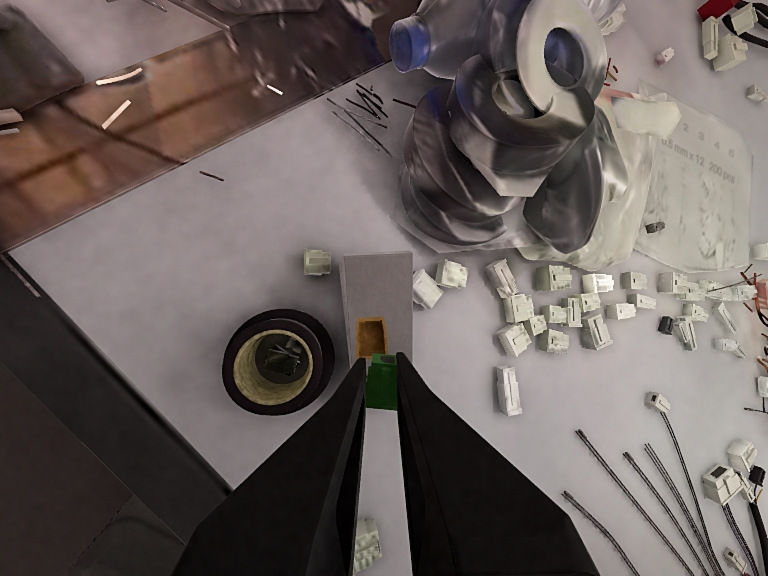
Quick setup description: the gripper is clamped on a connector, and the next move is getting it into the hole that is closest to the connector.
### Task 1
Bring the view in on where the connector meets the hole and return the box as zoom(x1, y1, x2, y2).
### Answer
zoom(300, 280, 440, 420)
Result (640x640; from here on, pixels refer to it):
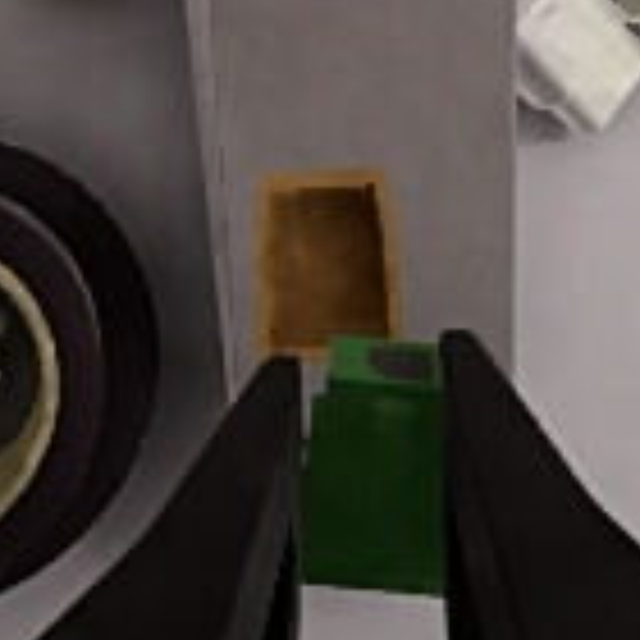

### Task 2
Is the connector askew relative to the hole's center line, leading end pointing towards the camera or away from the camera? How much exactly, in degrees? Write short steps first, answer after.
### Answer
If it were straight, the connector would be seen about 34° from end-on
It's seen about 35° from end-on
Its rear end leans 35 - 34 = 1° away from the camera, so its leading end points towards the camera
Answer: Towards, 1°

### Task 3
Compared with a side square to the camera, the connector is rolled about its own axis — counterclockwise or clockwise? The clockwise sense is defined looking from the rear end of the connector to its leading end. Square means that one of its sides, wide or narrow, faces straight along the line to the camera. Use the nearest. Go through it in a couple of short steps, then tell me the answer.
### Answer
Across its leading end, its midline runs from (309, 424) to (452, 439)
Square to the camera, that would run from (309, 433) to (453, 430)
So it's rolled about 8° clockwise
Answer: Clockwise

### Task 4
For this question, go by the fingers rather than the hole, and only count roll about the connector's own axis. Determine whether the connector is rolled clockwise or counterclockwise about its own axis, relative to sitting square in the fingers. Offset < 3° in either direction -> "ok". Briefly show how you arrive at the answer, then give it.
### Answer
Across its leading end, its midline runs from (309, 424) to (452, 439)
Square in the fingers, that would run from (309, 433) to (453, 431)
So it's rolled about 8° clockwise
Answer: Clockwise

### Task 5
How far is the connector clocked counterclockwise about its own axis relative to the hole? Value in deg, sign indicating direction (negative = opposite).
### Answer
-9

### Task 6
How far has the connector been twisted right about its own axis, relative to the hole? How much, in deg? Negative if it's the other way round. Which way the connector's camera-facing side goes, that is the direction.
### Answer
9

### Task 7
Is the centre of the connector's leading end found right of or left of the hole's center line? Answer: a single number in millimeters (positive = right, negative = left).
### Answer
3.2
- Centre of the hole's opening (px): (326, 268)
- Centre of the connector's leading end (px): (381, 432)
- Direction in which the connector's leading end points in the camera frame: [-0.01, -0.28, 0.96]
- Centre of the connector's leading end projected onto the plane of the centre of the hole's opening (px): (352, 266)
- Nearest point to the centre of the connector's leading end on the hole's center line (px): (348, 435)
